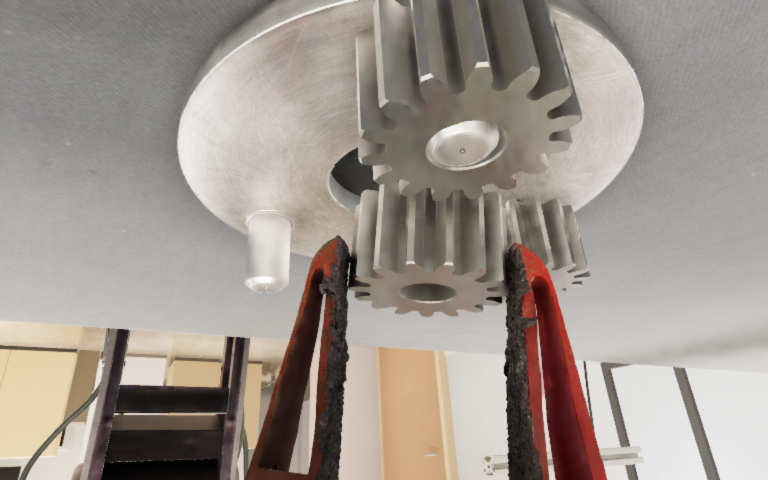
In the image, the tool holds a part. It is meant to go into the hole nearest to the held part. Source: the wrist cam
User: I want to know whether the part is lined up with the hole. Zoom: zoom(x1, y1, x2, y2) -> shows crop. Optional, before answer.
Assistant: zoom(190, 0, 600, 410)
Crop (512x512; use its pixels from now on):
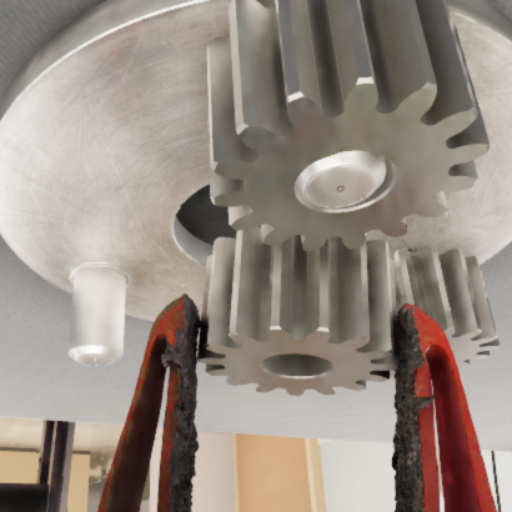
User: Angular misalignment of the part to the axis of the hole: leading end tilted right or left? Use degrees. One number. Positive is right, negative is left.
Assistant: 6
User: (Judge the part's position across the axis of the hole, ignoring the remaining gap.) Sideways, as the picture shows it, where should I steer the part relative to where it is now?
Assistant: Further left
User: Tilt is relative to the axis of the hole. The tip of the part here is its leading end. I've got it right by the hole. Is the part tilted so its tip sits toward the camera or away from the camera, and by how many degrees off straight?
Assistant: Tip away from the camera, 2°
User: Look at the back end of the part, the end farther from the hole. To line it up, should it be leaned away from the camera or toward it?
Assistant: Away
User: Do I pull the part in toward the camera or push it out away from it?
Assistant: Push it out away from the camera, 9 mm.
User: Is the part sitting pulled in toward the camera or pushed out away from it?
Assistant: Pulled in toward the camera, 9 mm.
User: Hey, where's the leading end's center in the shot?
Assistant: (299, 264)
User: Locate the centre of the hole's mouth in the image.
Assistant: (272, 230)
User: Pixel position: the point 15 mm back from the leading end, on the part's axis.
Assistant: (297, 323)
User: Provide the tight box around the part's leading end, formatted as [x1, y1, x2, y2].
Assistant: [207, 212, 393, 303]
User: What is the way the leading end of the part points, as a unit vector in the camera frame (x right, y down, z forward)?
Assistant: [0.06, -0.90, 0.43]
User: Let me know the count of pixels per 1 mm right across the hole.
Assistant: 3.9
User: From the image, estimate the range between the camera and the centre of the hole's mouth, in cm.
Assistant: 15.1 cm
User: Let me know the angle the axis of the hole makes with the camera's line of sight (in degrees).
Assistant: 58
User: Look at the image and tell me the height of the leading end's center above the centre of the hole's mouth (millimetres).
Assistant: 16
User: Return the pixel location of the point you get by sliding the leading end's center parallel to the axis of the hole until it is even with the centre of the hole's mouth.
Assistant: (293, 208)
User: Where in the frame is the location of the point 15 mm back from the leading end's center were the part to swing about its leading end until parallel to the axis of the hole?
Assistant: (305, 323)
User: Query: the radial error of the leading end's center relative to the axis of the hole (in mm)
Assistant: 11
